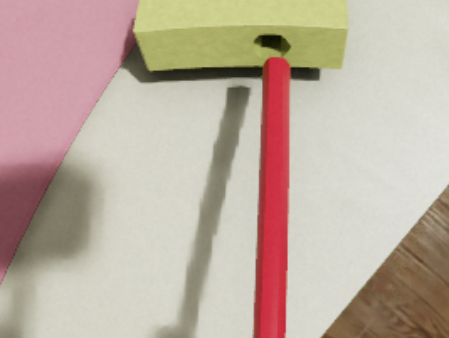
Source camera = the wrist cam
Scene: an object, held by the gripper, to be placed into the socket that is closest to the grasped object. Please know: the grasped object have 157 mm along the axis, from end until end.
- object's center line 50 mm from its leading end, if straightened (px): (273, 193)
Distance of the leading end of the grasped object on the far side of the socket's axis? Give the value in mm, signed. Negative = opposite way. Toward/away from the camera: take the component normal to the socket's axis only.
-1.7
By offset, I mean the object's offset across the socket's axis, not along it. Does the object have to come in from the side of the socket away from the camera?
No
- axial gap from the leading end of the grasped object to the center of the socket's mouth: 10.2 mm
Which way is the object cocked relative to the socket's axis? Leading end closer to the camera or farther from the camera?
farther
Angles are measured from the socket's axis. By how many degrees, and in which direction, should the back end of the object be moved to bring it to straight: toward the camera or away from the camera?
2°, away from the camera
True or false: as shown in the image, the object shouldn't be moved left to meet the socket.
False
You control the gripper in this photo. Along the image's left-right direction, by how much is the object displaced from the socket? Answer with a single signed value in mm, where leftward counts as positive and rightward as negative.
-2.1 mm
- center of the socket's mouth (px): (270, 46)
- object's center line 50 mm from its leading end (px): (273, 191)
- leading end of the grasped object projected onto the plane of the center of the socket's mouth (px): (276, 43)
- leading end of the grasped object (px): (276, 64)
